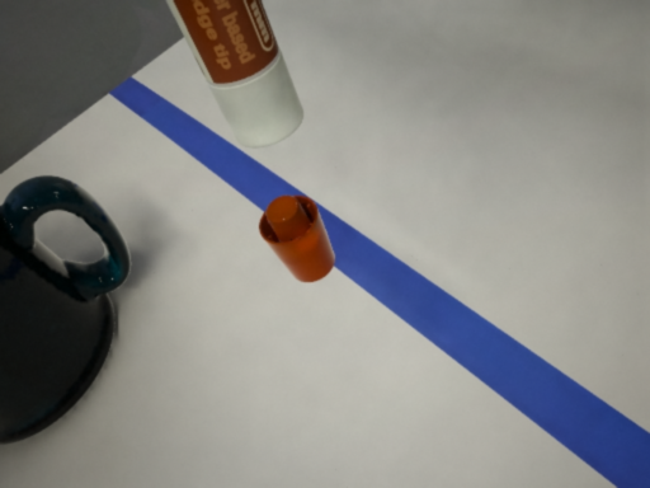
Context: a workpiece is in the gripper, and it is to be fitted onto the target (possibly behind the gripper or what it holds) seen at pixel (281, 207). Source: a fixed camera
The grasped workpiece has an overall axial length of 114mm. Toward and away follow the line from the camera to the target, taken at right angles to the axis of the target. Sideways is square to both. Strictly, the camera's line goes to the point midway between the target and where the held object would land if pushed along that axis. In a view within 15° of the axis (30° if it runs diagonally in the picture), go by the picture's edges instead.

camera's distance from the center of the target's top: 15.8 cm

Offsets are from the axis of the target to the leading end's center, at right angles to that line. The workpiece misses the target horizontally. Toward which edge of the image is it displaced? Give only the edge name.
right

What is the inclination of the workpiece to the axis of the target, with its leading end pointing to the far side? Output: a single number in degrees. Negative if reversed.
-4
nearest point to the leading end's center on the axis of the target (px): (238, 129)
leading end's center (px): (269, 124)
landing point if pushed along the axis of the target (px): (308, 203)

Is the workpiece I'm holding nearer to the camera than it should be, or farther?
It's nearer than it should be.

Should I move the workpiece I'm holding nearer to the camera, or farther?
I should move it farther.
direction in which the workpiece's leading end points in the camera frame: [0.28, 0.65, 0.71]

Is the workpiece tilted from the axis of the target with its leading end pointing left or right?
left

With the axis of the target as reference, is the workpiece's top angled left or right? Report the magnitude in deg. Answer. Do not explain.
2° right
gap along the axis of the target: 29.5 mm
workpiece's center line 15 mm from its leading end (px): (245, 69)
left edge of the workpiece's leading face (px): (235, 140)
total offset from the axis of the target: 8.1 mm
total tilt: 5°
